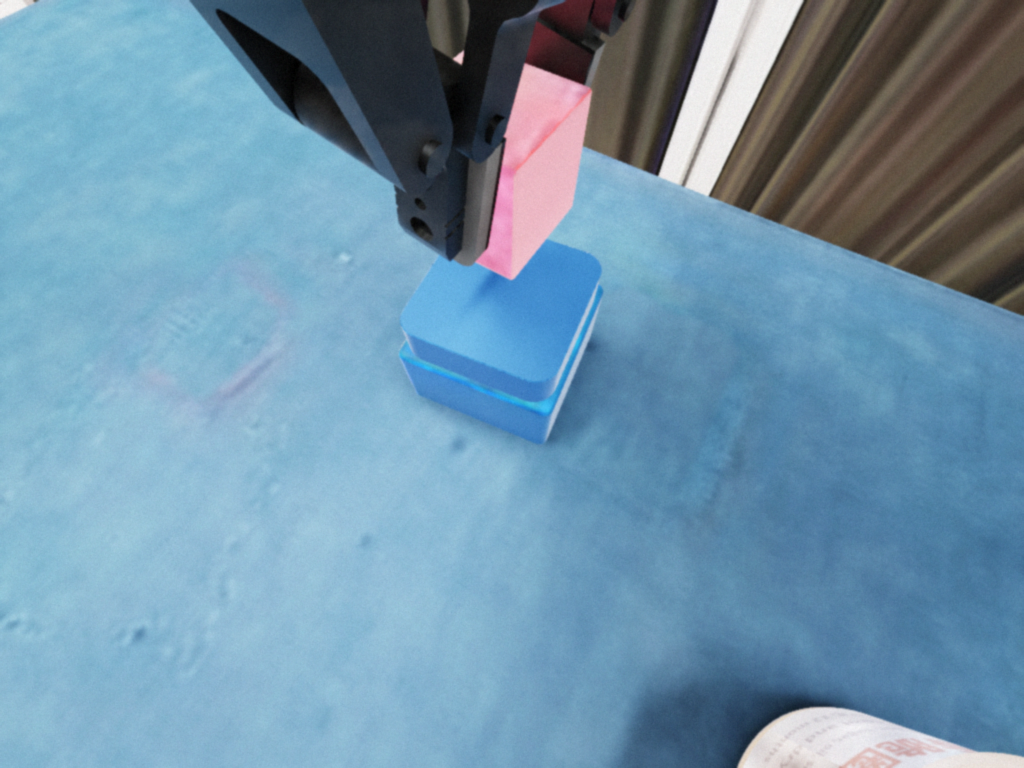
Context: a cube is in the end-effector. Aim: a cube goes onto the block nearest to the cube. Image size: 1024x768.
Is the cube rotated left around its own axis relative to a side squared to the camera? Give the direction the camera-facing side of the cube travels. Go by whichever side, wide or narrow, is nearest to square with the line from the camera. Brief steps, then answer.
Across its bottom, its midline runs from (446, 196) to (544, 242)
Square to the camera, that would run from (435, 219) to (552, 218)
So it's rolled about 34° left
=> yes
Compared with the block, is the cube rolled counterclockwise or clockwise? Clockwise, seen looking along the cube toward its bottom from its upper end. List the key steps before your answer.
Across its bottom, its midline runs from (446, 196) to (544, 242)
Matched to the block, that would run from (442, 201) to (548, 236)
So it's rolled about 9° clockwise
=> clockwise
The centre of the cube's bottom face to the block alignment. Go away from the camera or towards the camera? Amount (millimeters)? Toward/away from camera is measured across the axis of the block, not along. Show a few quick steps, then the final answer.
Bottom at (494, 218), block at (503, 291)
Gap along the axis ≈ 32.2 mm
Pushed straight on, it lands at (497, 285)
Its miss has a component of 5.9 px away from the camera
Scale that way ≈ 2.2 px/mm
Offset = 5.9 / 2.2 = 2.7 mm
=> towards, 2.7 mm
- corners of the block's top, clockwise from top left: (466, 211), (608, 258), (550, 390), (389, 327)
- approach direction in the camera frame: [0.00, 0.43, 0.90]
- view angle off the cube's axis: 47 degrees
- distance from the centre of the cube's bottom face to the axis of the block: 3.5 mm
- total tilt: 2 degrees
